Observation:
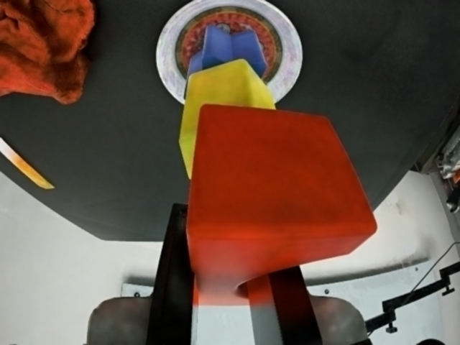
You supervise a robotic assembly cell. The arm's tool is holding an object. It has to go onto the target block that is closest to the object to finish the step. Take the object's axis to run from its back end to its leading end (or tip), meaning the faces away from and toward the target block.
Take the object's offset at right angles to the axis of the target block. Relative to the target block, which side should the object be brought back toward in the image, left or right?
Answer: Left
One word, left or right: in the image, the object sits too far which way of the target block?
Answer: right
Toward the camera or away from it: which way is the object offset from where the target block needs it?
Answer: Toward
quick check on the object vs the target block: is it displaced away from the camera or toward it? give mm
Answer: toward the camera, 6.5 mm
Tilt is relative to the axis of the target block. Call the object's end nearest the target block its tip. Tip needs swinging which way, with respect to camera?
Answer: Toward the camera.
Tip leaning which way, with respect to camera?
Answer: Away from the camera.
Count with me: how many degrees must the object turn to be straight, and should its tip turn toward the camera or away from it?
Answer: 8.1 degrees, toward the camera.
